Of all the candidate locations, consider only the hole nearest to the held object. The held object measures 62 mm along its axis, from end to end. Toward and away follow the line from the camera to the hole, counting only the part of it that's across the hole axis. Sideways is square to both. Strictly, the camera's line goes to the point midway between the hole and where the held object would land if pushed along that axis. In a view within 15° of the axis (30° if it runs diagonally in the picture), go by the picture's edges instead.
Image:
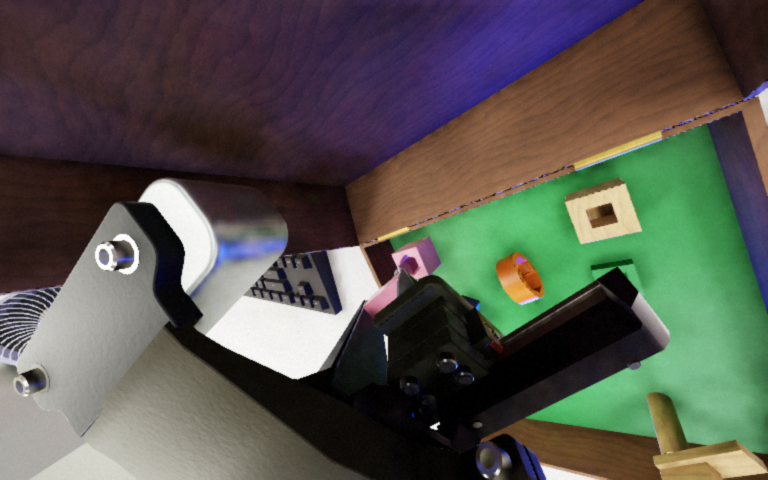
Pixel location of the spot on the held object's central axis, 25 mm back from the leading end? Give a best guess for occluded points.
(398, 279)

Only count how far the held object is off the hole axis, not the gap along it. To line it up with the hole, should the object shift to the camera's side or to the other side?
the camera's side

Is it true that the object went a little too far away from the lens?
Yes

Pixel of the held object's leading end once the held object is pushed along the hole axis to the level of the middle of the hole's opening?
(406, 267)

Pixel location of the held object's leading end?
(404, 269)

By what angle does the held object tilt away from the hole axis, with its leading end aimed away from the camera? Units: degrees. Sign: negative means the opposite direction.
+20

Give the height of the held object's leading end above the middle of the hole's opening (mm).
3

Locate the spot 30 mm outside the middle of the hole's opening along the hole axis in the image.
(389, 281)

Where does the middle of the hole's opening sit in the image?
(409, 265)
